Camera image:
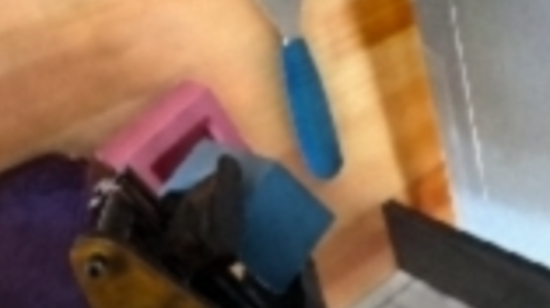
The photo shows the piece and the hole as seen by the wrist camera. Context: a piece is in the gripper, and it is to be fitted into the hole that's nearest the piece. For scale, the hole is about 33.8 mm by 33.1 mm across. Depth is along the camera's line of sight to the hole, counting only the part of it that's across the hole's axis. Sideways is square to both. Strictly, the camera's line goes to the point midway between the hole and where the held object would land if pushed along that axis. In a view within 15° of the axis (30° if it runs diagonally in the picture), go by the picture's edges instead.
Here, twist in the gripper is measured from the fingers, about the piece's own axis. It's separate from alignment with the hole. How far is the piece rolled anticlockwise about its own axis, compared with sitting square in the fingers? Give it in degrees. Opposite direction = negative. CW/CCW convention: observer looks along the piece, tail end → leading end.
5.9
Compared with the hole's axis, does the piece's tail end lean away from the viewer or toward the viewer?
toward
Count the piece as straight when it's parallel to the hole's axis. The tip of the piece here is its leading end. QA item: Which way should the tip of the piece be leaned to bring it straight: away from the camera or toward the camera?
The tip should be leaned 7.3° toward the camera.
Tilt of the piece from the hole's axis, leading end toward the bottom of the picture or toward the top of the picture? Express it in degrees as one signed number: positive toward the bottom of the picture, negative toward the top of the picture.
1.5
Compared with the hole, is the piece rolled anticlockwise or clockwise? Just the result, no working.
anticlockwise
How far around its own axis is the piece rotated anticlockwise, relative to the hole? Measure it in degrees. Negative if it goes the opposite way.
10.2
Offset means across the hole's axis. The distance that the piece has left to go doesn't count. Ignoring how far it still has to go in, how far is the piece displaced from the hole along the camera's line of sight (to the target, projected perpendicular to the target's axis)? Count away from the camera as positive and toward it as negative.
-5.5 mm
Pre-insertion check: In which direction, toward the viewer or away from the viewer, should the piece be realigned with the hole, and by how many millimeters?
Away from the viewer, 5.5 mm
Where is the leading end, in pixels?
[205, 189]
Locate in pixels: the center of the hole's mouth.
[198, 167]
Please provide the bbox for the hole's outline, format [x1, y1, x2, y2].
[147, 114, 245, 220]
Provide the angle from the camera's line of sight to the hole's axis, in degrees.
30.3
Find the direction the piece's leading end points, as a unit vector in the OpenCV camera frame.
[-0.40, -0.07, 0.91]
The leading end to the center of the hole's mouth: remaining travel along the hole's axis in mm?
Can't tell exactly from this far: about 15 to 41 mm. A closer look would help.
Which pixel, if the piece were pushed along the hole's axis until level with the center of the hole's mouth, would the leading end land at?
[182, 174]
